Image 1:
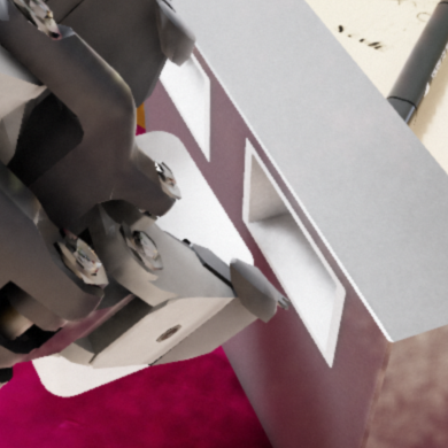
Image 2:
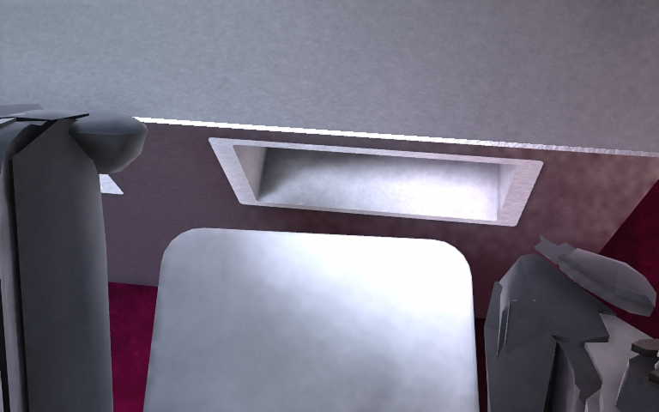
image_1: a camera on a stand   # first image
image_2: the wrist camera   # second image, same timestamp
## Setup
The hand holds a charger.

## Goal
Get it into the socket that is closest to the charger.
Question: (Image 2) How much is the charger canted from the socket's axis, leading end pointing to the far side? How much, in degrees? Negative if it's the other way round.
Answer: +1
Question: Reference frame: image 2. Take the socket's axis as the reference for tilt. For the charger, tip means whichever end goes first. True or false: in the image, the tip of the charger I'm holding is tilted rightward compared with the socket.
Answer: False
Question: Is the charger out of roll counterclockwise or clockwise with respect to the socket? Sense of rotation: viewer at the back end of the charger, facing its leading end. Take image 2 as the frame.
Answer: Clockwise
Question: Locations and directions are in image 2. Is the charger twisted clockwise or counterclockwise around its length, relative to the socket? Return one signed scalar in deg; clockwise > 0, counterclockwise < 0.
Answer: +9
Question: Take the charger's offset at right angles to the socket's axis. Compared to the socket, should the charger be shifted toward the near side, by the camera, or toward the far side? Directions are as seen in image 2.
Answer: Toward the far side, 6.0 mm.
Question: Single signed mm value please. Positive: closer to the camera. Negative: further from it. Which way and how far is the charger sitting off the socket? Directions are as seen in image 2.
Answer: 6.0
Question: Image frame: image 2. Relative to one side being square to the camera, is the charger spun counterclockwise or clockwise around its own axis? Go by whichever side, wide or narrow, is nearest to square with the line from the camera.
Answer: Clockwise
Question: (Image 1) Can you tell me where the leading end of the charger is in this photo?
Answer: [211, 225]
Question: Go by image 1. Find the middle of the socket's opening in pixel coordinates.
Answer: [287, 250]
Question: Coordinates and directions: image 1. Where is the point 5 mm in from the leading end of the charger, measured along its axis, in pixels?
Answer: [191, 232]
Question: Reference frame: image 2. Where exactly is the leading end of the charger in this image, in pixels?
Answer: [315, 256]
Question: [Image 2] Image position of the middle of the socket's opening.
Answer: [373, 185]
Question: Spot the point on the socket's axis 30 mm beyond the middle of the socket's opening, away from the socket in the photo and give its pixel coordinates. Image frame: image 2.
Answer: [354, 357]
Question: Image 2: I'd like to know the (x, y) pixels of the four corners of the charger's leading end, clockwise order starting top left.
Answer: [177, 225], [458, 239], [427, 283], [193, 272]
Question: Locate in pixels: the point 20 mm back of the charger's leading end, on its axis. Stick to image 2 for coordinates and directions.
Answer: [311, 386]
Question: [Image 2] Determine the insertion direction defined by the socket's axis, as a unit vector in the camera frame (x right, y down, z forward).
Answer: [0.12, -0.92, 0.38]
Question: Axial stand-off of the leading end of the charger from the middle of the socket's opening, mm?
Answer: 16.3 mm
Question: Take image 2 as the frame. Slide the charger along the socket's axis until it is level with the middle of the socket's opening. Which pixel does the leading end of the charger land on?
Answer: [327, 164]
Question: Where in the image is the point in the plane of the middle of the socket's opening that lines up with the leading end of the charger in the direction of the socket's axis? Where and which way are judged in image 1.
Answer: [276, 209]
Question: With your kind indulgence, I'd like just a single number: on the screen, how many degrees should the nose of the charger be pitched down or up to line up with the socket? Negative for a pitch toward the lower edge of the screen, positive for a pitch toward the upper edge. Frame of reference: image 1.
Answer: -4°
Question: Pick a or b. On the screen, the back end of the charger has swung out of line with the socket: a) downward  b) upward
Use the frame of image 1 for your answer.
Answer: a
